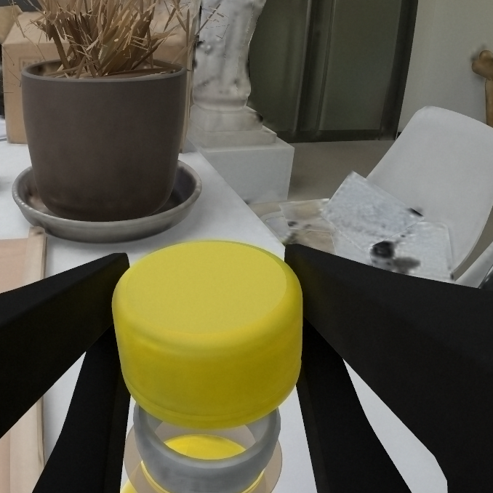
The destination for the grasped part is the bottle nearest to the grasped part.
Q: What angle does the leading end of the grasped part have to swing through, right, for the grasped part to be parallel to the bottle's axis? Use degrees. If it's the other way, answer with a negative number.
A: -7
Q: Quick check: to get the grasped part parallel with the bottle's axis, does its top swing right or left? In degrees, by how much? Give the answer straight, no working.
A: 7 degrees right
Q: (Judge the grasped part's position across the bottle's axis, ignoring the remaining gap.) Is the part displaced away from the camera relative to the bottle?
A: Yes
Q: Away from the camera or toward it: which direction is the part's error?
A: Away from the camera.
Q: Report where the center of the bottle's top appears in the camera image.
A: (208, 409)
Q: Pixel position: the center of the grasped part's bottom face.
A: (211, 363)
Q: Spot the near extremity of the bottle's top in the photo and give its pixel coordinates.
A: (201, 469)
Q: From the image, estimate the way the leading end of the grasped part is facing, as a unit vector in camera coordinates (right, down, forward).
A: [0.04, 0.93, 0.37]
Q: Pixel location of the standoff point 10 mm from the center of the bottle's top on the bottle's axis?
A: (211, 374)
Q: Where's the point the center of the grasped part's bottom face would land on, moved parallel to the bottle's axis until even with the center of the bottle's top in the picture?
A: (209, 388)
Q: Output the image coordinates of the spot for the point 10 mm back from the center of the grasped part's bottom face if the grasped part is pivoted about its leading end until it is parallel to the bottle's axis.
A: (215, 321)
